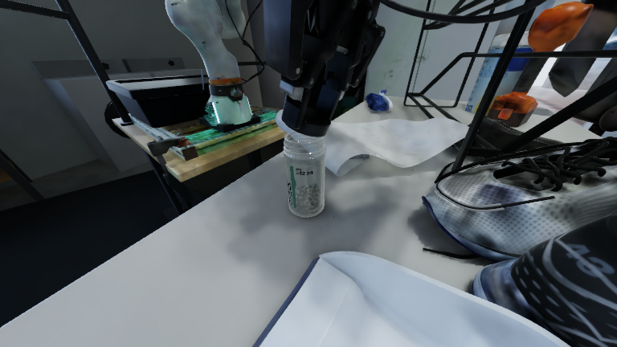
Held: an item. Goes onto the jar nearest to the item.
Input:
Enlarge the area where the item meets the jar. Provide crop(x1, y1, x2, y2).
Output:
crop(270, 80, 370, 180)
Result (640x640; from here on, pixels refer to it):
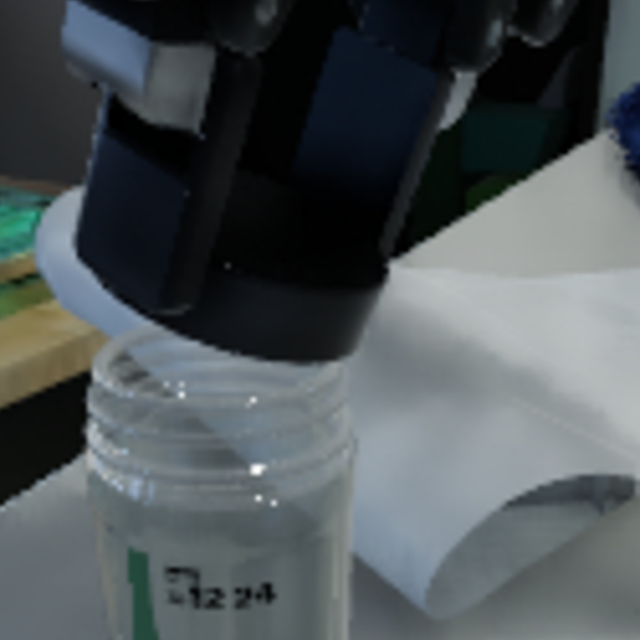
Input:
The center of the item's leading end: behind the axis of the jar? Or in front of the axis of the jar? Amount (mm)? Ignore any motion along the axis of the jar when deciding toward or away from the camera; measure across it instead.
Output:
Unclear from this view: probably between 1 mm behind and 11 mm behind. I'd look again from closer, or from another side.
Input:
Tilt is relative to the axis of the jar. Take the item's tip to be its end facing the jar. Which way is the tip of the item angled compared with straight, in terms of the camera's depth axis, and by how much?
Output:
Away from the camera, 5°
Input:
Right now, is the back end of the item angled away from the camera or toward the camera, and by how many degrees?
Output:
Toward the camera, 5 degrees
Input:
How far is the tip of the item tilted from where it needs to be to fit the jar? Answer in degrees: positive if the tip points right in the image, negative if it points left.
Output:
-19°
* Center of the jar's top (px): (217, 354)
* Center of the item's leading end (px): (226, 290)
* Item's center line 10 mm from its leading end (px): (244, 234)
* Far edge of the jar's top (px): (216, 312)
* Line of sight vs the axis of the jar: 69 degrees
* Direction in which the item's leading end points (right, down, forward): [-0.30, 0.77, 0.56]
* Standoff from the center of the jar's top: 9 mm
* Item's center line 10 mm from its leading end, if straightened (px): (224, 230)
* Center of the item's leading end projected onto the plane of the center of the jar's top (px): (228, 340)
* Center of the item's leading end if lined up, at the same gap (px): (215, 303)
